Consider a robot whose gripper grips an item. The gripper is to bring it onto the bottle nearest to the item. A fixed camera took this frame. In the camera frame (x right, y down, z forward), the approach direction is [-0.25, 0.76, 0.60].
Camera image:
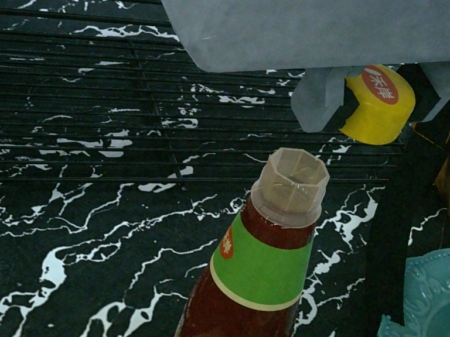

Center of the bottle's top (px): (299, 166)
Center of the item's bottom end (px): (361, 117)
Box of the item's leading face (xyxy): [323, 90, 398, 145]
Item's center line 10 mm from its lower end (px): (371, 97)
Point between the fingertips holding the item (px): (358, 115)
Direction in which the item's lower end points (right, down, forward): [-0.29, 0.69, 0.66]
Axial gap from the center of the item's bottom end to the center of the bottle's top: 28.1 mm
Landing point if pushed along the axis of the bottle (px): (337, 172)
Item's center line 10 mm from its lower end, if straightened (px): (370, 96)

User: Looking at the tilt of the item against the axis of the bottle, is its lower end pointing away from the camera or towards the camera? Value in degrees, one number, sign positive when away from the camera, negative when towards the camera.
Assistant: 4

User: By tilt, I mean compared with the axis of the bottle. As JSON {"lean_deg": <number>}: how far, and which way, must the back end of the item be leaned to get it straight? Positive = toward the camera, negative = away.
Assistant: {"lean_deg": -4}

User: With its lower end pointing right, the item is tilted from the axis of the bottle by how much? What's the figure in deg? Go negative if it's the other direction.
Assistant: -4

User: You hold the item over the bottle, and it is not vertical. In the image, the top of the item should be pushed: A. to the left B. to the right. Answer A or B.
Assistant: A

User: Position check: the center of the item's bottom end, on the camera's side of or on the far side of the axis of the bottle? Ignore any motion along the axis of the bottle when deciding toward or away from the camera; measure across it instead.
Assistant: Far side

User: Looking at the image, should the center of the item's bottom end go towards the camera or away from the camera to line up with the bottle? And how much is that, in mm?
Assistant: 6.5 mm towards
